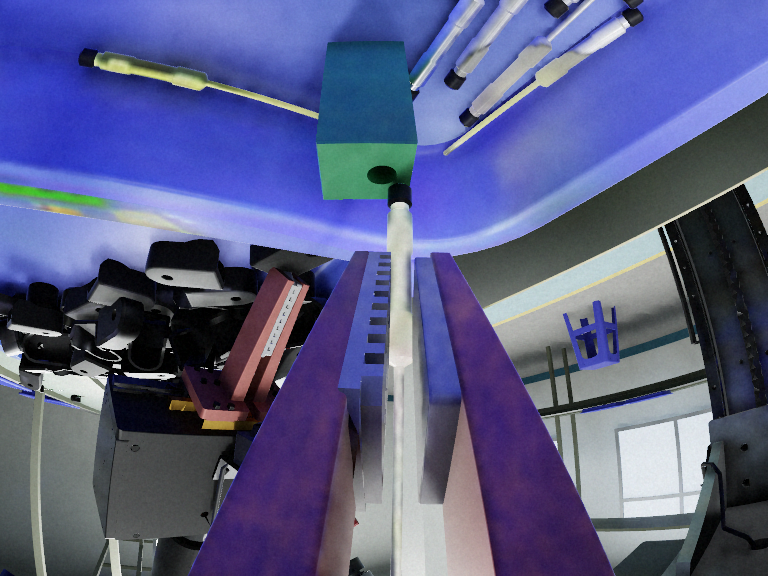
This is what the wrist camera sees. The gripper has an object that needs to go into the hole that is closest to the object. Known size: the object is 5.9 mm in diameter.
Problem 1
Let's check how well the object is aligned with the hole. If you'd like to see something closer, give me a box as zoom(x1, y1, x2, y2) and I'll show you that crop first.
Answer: zoom(310, 150, 490, 330)
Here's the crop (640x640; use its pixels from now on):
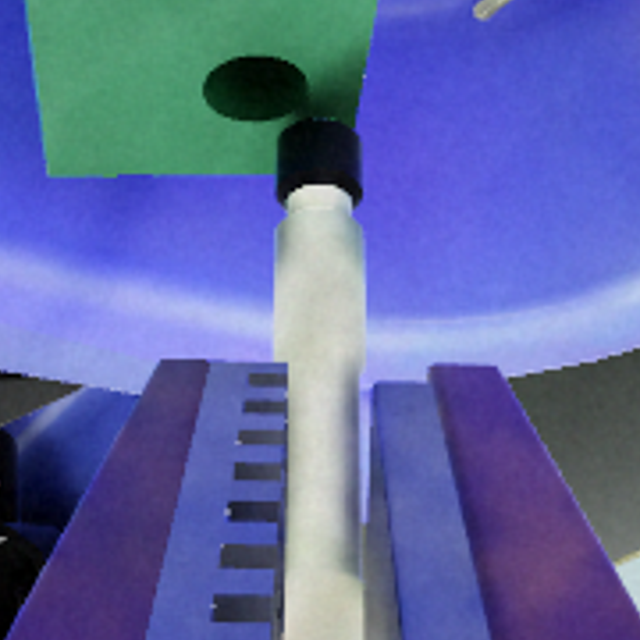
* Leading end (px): (318, 137)
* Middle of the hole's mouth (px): (255, 89)
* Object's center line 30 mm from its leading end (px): (318, 549)
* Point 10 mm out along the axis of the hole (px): (260, 212)
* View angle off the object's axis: 51 degrees
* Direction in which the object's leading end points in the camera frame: [0.02, -0.91, 0.40]
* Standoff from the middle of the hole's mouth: 1 mm
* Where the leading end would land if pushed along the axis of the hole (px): (317, 124)
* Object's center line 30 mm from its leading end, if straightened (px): (347, 552)

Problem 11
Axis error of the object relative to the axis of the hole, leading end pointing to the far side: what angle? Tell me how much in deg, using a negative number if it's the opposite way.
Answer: 1

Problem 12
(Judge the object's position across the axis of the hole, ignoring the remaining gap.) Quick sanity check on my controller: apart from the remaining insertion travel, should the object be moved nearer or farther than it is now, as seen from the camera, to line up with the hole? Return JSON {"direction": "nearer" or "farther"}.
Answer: {"direction": "nearer"}

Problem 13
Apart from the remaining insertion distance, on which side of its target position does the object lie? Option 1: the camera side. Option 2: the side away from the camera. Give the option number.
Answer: 2

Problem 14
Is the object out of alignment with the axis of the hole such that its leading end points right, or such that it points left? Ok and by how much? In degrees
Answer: Right, 3 degrees

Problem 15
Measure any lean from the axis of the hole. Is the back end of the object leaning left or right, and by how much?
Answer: Left, 3°
